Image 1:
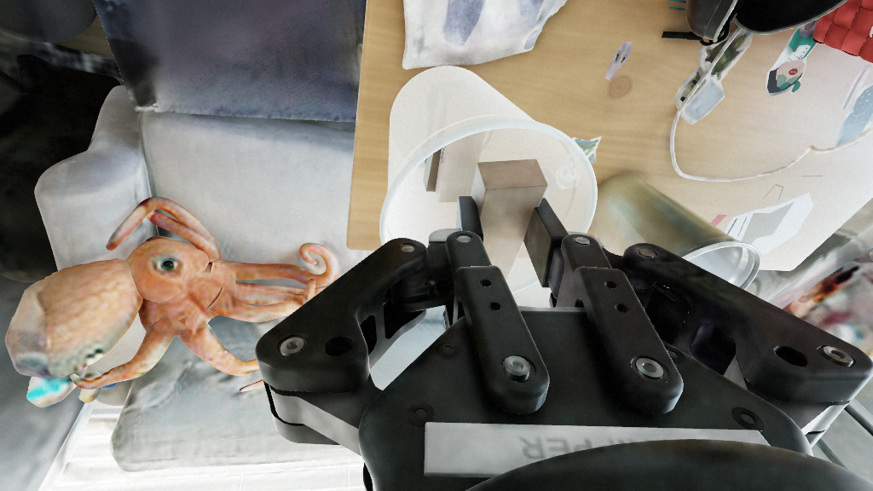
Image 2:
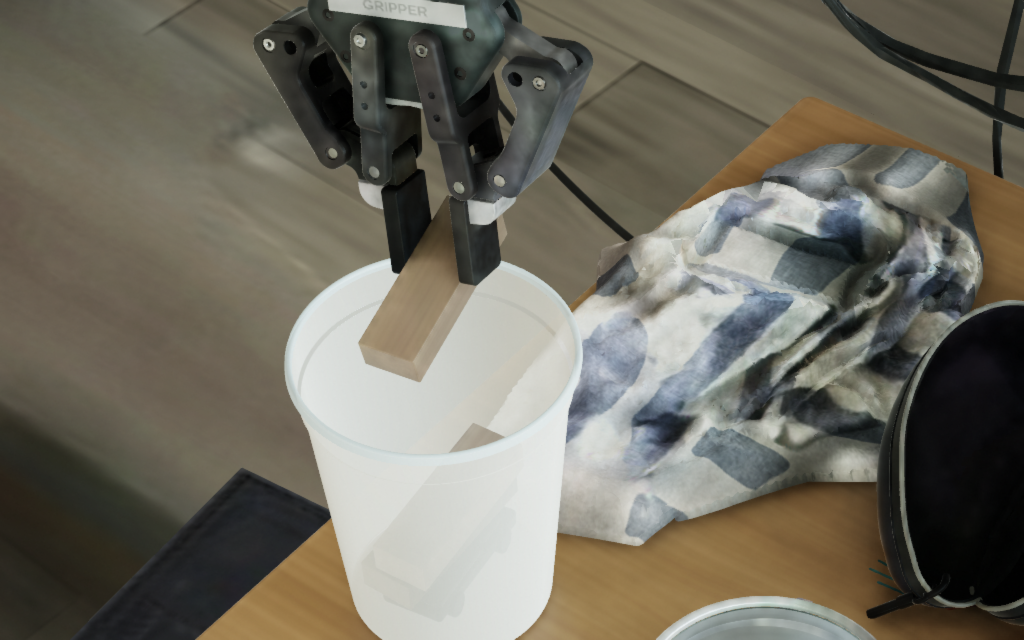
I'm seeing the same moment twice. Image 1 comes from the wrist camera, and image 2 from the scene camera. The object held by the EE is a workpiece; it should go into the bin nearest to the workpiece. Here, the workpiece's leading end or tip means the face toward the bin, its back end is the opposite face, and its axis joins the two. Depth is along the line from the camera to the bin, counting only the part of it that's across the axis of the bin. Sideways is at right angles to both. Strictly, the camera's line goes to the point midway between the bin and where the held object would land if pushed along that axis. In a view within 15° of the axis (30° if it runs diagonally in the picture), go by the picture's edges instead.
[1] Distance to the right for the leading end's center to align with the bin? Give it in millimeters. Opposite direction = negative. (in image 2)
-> -3.2
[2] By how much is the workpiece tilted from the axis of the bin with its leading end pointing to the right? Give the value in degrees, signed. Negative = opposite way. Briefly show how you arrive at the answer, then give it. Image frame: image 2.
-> Leading end at (437, 298)
10 mm back along its center line: (432, 283)
If it were straight, that would be at (435, 279)
The difference has a component of 3.4 px to the left
At about 2.59 px/mm, that's 3.4 / 2.59 = 1.3 mm
Its back end leans asin(1.3 / 10) = 7° that way, so its leading end points to the right
Answer: 7
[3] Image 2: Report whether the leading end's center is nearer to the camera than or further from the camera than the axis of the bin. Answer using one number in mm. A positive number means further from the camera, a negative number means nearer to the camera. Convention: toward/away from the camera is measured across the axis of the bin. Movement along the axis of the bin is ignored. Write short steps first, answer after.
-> Image 2: leading end at (437, 298), bin at (433, 351)
Image 1: leading end at (490, 219), bin at (491, 228)
Let g be the gap along the axis, d the offset away from image 2's camera, and s the offset to the right in image 2
s ≈ 3.2 mm
In image 2 it looks 20.4 mm out along the axis: 0.72 g + 0.69 d = 20.4
In image 1 it looks -4.0 mm out along the axis: 0.68 g - 0.73 d - 0.09 s = -4.0
Solving: g = 12.4 mm, d = 16.6 mm
Answer: 16.6
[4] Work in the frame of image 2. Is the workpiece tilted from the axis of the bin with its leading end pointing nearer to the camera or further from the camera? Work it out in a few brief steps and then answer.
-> If it were straight, the workpiece would be seen about 47° from end-on
It's seen about 36° from end-on
Its back end leans 47 - 36 = 11° nearer to the camera, so its leading end points further from the camera
Answer: further
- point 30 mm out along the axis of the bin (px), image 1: (508, 268)
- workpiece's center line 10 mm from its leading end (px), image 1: (495, 236)
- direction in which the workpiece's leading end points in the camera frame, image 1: [-0.16, -0.81, 0.56]
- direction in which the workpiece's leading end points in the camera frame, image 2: [0.15, 0.56, 0.82]
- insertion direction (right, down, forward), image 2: [0.04, 0.73, 0.68]
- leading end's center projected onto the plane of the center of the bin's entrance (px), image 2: (439, 321)
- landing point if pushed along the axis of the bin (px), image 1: (483, 204)
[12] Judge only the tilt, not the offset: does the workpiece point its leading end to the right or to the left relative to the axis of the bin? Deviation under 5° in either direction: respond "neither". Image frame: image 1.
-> right
